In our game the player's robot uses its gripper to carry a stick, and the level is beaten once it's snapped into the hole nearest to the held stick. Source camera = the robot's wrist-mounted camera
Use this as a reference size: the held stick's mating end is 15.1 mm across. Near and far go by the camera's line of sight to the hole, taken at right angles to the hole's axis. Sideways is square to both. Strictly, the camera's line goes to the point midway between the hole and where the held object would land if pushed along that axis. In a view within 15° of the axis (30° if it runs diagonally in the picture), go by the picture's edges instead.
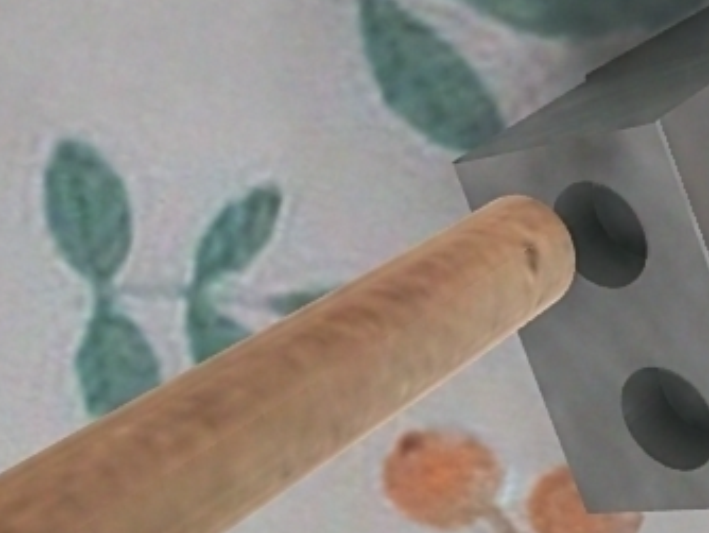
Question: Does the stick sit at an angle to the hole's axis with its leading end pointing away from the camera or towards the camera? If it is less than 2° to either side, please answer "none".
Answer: Away

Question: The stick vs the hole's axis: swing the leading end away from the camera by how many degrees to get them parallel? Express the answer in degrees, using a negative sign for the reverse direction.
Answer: -13

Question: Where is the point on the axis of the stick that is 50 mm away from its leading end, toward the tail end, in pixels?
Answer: (314, 386)

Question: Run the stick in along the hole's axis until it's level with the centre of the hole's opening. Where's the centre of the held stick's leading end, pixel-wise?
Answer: (601, 196)

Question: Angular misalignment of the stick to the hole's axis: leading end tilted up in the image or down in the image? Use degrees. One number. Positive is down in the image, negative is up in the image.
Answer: 1

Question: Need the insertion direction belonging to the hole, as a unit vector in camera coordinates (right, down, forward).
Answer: [0.58, -0.30, 0.76]

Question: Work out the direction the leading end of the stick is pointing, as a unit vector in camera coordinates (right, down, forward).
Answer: [0.44, -0.17, 0.88]

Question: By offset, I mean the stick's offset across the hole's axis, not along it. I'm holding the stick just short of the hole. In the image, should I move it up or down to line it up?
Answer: down

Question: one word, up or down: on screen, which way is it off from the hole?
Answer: up

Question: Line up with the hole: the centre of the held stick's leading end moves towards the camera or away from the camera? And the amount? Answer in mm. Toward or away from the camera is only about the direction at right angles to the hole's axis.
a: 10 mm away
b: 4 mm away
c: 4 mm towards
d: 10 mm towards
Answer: b

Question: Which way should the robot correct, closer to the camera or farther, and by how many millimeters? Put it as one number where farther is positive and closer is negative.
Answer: +4 mm

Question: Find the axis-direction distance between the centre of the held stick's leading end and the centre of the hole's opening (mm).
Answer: 18 mm

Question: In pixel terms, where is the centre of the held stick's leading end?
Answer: (525, 250)

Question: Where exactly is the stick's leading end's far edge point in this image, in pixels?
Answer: (485, 278)

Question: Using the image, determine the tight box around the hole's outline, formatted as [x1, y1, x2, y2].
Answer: [552, 181, 647, 288]

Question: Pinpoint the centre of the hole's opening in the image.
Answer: (598, 235)

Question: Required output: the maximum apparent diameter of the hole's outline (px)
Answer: 116 px

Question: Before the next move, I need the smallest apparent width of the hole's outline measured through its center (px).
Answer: 83 px

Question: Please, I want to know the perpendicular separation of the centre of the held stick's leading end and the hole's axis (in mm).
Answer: 6 mm
